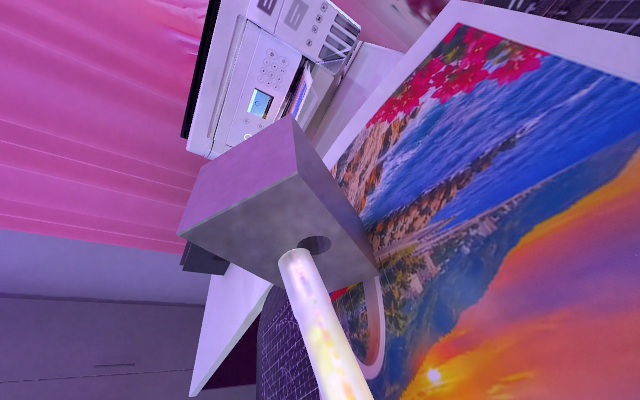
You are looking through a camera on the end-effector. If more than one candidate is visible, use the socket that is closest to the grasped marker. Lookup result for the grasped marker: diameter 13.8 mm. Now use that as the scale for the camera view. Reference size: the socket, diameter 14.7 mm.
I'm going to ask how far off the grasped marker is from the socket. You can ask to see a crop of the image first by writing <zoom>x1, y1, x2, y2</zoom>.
<zoom>170, 180, 390, 400</zoom>
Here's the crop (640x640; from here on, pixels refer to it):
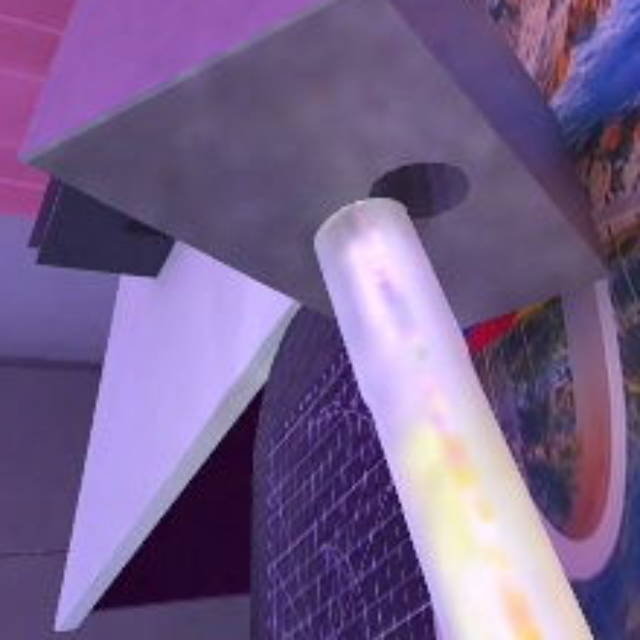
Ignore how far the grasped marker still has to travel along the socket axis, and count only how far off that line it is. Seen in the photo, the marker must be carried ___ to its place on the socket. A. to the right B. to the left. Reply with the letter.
A
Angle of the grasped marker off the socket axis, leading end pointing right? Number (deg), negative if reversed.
-15
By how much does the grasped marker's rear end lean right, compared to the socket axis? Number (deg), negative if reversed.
+15
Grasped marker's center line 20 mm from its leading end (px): (408, 354)
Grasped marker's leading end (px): (358, 223)
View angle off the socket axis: 58°
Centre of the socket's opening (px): (419, 192)
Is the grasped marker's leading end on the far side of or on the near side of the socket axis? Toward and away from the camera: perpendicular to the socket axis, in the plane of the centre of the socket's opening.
Far side
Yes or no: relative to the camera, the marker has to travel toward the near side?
Yes
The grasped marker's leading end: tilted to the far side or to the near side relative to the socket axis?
Far side
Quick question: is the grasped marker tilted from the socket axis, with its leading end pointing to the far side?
Yes
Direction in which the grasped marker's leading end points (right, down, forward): [-0.39, -0.64, 0.67]
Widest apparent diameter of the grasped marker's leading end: 97 px
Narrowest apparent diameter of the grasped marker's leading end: 51 px
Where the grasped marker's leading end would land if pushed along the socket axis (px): (358, 210)
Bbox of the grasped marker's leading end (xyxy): [311, 191, 404, 252]
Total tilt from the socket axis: 15°
